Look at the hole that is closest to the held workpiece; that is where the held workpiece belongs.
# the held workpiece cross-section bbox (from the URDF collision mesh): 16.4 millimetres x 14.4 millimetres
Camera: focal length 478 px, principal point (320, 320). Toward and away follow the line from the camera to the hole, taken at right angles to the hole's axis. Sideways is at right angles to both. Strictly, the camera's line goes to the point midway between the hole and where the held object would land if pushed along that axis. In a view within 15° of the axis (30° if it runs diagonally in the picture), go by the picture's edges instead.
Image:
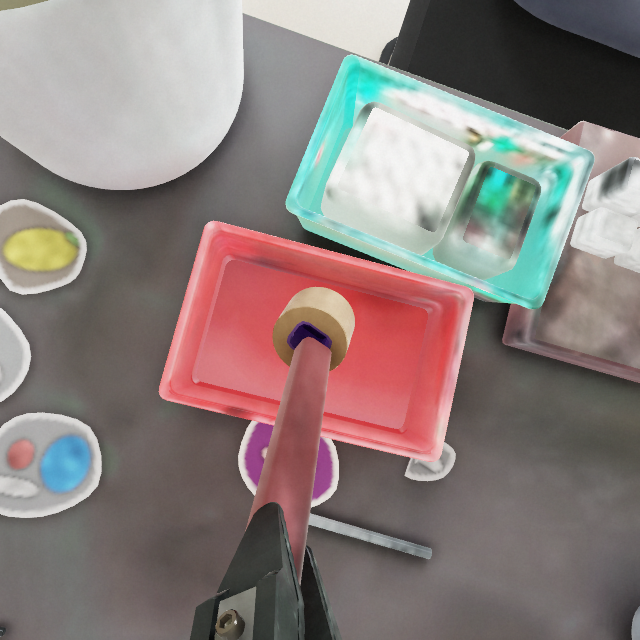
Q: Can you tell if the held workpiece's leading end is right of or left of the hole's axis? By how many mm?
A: 3.8 mm right
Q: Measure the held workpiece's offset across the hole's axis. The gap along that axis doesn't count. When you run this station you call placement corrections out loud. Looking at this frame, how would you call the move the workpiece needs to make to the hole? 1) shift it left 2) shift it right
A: 1
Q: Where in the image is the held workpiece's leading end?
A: (312, 353)
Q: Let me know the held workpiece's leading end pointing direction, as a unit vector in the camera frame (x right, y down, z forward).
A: [0.09, -0.45, 0.89]
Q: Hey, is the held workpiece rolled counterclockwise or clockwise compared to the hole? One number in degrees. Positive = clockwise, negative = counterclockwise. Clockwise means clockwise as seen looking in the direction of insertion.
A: 1.9
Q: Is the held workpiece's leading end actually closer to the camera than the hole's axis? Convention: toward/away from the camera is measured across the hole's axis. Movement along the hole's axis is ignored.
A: no
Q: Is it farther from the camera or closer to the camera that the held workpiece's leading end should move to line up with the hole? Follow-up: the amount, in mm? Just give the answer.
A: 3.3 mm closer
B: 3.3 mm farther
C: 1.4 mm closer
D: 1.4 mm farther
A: A
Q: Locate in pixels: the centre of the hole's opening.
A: (309, 342)
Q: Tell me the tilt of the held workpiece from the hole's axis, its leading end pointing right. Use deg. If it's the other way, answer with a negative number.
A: -6.6
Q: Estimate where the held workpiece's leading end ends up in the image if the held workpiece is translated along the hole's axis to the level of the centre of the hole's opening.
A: (313, 350)
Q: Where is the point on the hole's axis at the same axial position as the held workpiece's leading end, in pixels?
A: (307, 344)
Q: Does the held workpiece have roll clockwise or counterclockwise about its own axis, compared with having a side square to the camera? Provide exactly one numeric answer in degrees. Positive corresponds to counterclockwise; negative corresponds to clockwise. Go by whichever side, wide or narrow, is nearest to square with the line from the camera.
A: -25.4
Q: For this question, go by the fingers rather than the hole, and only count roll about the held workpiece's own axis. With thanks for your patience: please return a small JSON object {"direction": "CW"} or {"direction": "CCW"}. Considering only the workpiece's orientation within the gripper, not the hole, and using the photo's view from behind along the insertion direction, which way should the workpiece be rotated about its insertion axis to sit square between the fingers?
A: {"direction": "CW"}
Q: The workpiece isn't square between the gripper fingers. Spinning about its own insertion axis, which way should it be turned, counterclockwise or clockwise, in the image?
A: clockwise
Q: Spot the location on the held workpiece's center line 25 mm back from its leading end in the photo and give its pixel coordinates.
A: (306, 382)
